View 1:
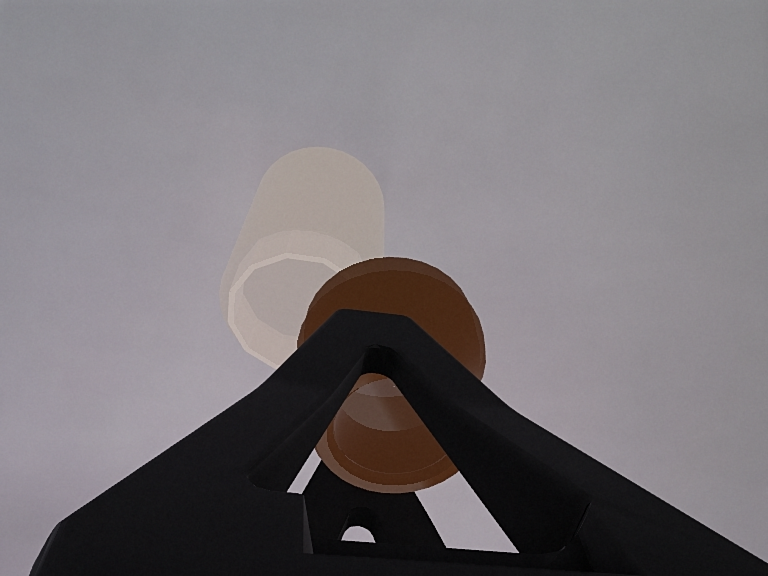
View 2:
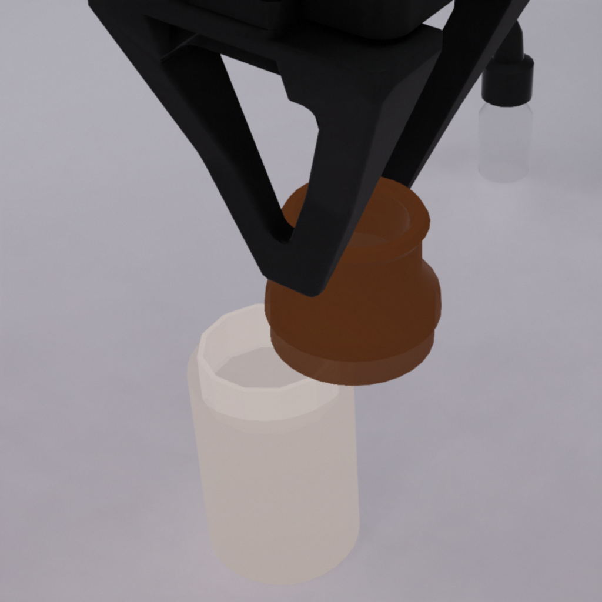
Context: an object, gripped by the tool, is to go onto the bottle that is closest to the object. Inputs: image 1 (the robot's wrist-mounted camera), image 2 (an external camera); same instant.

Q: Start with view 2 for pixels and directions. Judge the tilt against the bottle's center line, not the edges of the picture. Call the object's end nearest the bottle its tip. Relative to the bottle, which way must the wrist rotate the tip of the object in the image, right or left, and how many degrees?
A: Right, 3 degrees
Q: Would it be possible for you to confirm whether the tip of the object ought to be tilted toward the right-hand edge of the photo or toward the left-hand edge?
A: It ought to be tilted toward the right-hand edge.
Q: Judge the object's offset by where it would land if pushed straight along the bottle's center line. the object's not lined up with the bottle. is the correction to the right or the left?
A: to the left
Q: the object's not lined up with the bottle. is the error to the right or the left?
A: to the right
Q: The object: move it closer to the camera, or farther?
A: Farther
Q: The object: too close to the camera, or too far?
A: Too close
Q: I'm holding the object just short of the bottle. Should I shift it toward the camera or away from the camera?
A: I should shift it away from the camera.
